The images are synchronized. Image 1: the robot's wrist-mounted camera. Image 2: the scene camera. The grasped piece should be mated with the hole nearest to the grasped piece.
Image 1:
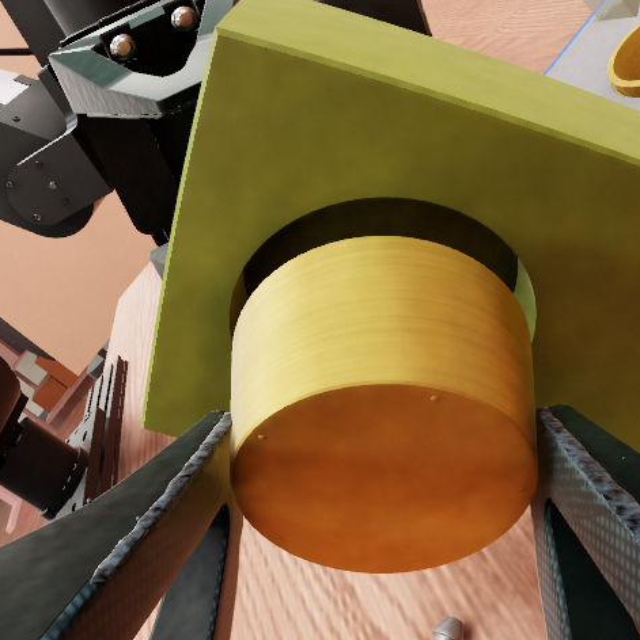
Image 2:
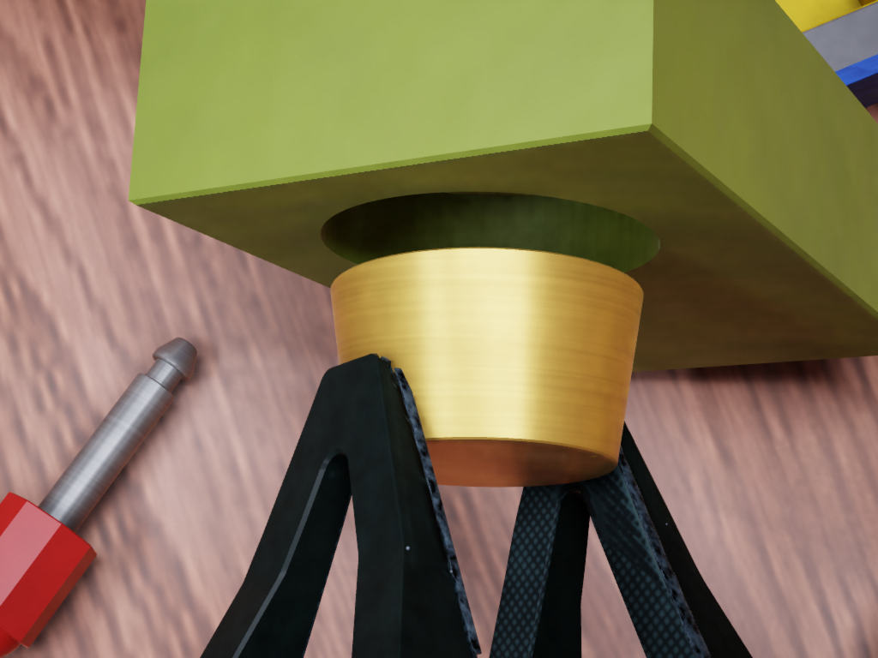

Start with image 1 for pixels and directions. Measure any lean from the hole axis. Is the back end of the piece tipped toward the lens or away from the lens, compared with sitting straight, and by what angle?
Toward the lens, 2°
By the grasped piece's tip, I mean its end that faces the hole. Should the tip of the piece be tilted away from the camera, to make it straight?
No
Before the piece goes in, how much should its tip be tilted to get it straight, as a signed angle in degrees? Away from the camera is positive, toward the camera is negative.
-2°
